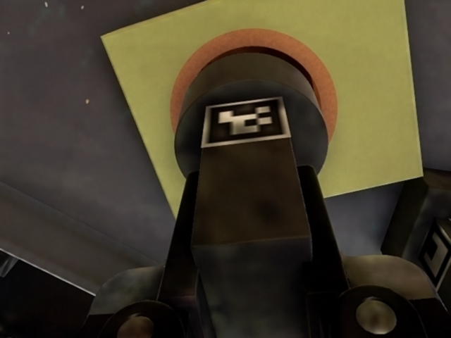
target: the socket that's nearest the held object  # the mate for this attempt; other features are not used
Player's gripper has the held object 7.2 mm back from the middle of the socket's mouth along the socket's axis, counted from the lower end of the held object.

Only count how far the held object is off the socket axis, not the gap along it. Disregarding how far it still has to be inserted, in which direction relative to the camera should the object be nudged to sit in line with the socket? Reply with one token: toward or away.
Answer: away

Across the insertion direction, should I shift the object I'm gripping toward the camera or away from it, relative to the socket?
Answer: I should shift it away from the camera.

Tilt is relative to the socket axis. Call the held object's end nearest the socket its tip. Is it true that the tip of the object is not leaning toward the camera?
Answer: No

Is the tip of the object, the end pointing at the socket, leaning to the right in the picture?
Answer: No

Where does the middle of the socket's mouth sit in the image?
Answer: (252, 116)

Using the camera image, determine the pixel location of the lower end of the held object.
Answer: (248, 118)

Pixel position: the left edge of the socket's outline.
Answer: (185, 114)

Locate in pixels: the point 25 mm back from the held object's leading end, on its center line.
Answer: (251, 164)

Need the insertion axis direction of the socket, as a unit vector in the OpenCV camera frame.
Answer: [0.07, -0.43, 0.90]

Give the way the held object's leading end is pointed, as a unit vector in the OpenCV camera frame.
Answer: [0.02, -0.59, 0.81]

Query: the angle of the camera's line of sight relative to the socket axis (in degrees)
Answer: 18

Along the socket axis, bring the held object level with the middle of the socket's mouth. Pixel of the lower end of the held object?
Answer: (249, 111)
